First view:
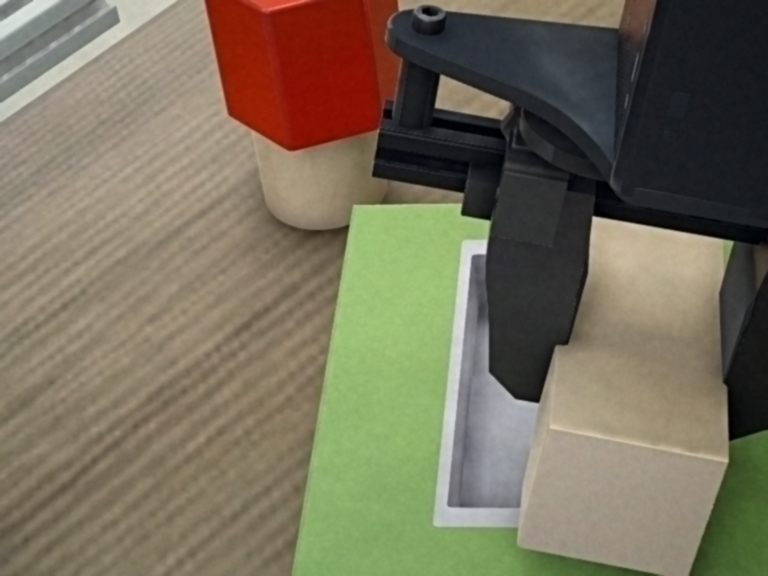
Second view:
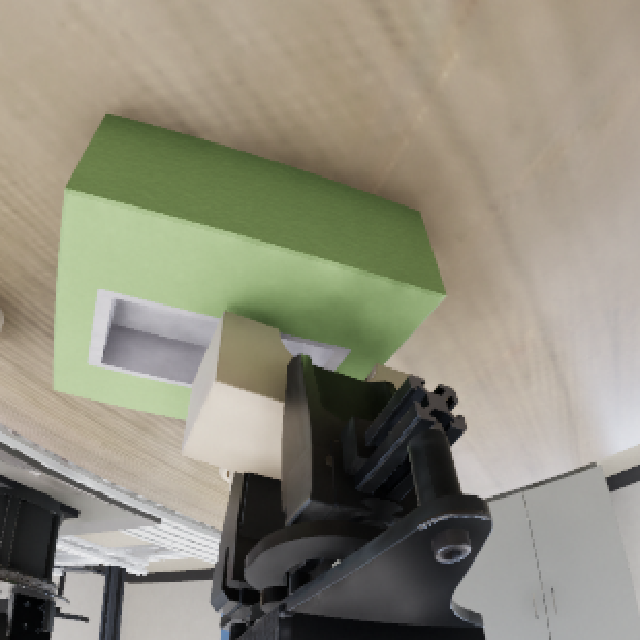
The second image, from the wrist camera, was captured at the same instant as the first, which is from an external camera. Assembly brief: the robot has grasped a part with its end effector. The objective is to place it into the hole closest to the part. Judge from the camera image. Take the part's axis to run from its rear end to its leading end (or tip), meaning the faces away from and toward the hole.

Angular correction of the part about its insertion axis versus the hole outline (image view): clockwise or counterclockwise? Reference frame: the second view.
counterclockwise

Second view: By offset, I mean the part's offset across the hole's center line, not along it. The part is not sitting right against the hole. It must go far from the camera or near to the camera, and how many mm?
Far from the camera, by 3 mm.

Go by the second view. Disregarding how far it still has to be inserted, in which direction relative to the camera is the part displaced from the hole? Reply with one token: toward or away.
toward

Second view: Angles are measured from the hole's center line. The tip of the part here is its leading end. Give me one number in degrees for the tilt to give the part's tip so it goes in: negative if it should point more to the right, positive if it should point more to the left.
+2°

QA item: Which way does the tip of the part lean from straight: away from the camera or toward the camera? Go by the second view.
The tip leans 15° away from the camera.

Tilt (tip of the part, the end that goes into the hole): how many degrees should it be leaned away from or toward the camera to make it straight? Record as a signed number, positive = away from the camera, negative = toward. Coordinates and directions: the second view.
-15°

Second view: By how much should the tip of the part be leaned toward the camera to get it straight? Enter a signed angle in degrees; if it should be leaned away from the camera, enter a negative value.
15°

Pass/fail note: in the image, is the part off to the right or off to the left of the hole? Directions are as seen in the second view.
Off to the right

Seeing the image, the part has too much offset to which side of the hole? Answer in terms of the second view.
The right
